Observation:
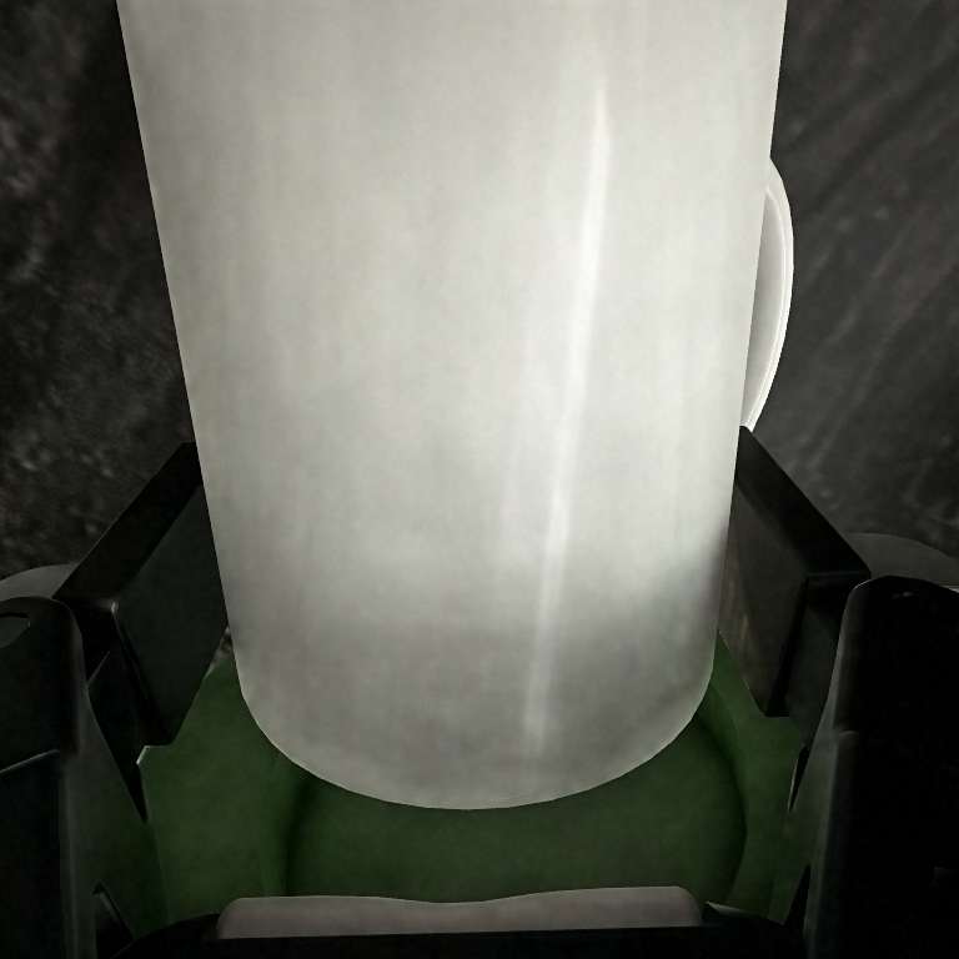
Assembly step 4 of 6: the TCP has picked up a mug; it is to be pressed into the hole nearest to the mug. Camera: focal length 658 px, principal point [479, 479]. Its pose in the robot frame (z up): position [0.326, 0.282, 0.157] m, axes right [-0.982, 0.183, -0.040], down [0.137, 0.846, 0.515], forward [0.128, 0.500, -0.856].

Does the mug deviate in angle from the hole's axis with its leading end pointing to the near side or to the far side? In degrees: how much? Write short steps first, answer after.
If it were straight, the mug would be seen about 47° from end-on
It's seen about 56° from end-on
Its tail end leans 56 - 47 = 9° to the far side, so its leading end points to the near side
So: 9° to the near side

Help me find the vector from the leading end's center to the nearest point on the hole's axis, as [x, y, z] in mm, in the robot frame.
[-1.0, 0.0, 11.8]

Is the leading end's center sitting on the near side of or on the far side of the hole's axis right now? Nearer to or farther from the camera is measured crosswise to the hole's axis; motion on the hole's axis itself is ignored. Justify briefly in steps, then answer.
Leading end at [476, 641], hole at [493, 754]
Gap along the axis ≈ 11.7 mm
Pushed straight in, it lands at [489, 693]
Its miss has a component of 60.2 px to the far side
Scale that way ≈ 5.15 px/mm
Offset = 60.2 / 5.15 = 11.7 mm
So: Far side

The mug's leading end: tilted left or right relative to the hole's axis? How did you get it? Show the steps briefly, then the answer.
Leading end at [476, 641]
50 mm back along its center line: [465, 314]
If it were straight, that would be at [398, 337]
The difference has a component of 74.5 px right
At about 8.0 px/mm, that's 74.5 / 8.0 = 9.3 mm
Its tail end leans asin(9.3 / 50) = 11° that way, so its leading end points left
So: Left

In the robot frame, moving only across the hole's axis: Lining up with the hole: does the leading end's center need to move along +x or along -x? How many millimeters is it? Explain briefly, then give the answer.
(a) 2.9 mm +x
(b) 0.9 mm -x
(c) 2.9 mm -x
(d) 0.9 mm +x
Move right ≈ -1.8 mm, along [-0.97, 0.00, -0.23]
Move to the far side ≈ -11.7 mm, along [0.23, 0.00, -0.97]
x: -1.8 × -0.97 + -11.7 × 0.23 = -0.9 mm
So: b

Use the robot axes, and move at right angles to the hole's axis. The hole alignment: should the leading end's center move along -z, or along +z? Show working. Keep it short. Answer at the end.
Move right ≈ -1.8 mm, along [-0.97, 0.00, -0.23]
Move to the far side ≈ -11.7 mm, along [0.23, 0.00, -0.97]
z: -1.8 × -0.23 + -11.7 × -0.97 = 11.8 mm
So: +z

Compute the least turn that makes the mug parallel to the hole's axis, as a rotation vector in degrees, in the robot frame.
[-11, 0, 8]
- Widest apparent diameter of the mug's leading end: 452 px
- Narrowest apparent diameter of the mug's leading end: 271 px
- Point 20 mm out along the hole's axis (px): [468, 660]
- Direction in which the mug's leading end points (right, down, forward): [0.03, 0.94, 0.34]
